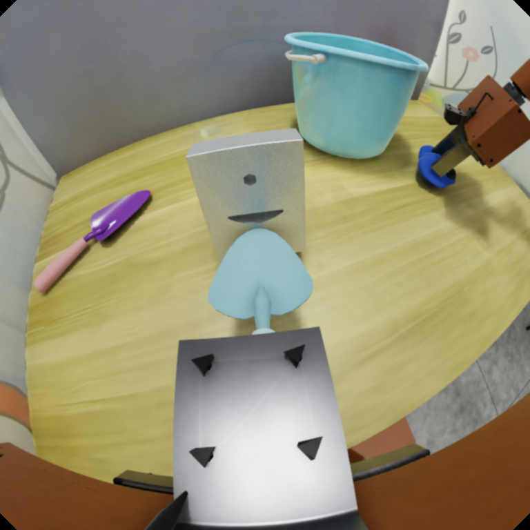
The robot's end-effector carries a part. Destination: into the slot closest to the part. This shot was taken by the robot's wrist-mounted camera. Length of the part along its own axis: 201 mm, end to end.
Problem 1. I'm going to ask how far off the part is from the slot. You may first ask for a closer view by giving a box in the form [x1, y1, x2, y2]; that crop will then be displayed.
[180, 170, 350, 340]
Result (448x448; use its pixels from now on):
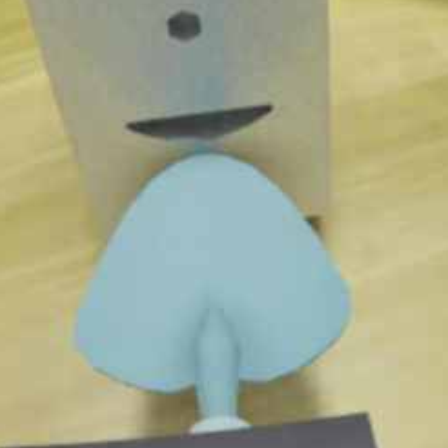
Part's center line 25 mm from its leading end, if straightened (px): [204, 205]
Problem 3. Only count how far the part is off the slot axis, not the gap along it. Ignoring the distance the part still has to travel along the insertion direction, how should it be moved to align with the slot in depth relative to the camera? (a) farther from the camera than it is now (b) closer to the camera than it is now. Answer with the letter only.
b
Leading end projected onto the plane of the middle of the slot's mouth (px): [201, 156]
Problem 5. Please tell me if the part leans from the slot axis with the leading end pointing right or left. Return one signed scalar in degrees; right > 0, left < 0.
-1
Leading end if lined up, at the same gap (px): [200, 127]
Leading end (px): [201, 156]
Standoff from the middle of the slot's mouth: 0.3 mm
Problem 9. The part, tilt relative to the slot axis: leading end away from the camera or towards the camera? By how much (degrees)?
2 deg towards
